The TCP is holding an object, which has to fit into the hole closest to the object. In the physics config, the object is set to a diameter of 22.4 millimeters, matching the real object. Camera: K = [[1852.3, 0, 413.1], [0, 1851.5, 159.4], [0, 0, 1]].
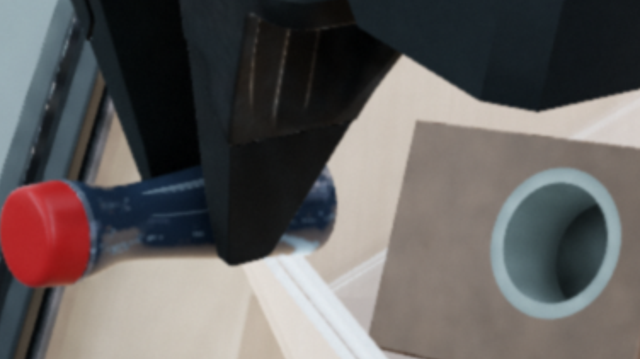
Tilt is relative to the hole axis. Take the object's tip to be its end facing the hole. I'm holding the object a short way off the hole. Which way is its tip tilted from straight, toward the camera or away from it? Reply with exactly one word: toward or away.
toward
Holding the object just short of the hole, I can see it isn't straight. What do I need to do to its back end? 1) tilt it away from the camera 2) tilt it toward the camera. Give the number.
2
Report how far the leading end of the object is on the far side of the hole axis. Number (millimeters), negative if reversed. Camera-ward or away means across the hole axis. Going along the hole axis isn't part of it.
+15
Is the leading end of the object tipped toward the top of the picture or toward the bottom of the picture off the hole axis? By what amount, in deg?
19° up
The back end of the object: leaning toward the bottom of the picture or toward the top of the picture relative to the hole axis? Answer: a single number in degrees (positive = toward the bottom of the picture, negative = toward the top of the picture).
+19
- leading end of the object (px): (302,198)
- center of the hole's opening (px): (554,242)
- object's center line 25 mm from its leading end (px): (199,212)
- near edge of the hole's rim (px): (604,258)
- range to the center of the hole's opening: 40.9 cm
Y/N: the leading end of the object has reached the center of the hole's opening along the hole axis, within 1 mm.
no
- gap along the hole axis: 67 mm
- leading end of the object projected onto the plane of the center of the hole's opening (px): (493,255)
